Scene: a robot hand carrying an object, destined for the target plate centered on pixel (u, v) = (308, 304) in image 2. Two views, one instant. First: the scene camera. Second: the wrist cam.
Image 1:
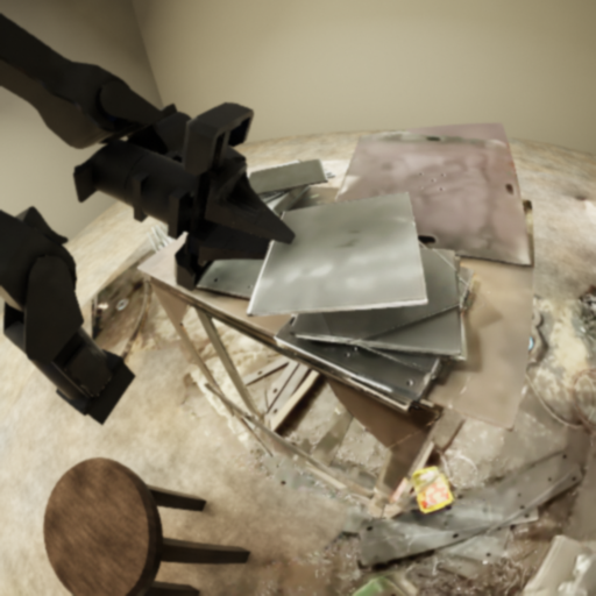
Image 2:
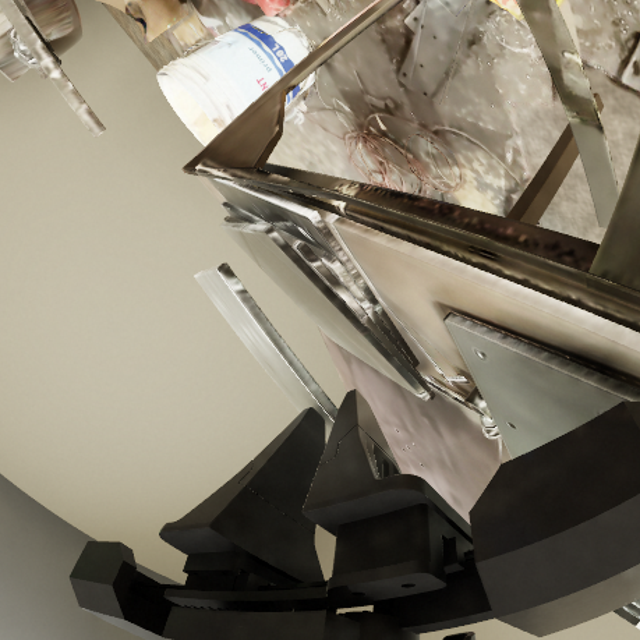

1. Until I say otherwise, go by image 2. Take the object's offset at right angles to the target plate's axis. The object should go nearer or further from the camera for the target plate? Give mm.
Further, 32 mm.
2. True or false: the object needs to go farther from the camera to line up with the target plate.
True
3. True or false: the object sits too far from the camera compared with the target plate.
False
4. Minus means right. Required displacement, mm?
14 mm
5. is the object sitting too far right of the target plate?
yes
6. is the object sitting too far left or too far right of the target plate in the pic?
too far right
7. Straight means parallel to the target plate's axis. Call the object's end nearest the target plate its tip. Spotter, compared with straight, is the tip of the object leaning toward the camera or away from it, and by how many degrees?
Away from the camera, 7.6°
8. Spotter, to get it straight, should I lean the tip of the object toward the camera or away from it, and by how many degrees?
Toward the camera, 7.6°
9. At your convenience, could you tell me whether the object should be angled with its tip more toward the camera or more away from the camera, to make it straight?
Toward
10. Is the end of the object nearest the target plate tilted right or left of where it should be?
right
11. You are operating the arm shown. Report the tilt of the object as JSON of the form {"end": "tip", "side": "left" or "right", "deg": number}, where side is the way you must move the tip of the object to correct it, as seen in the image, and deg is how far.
{"end": "tip", "side": "left", "deg": 6.8}
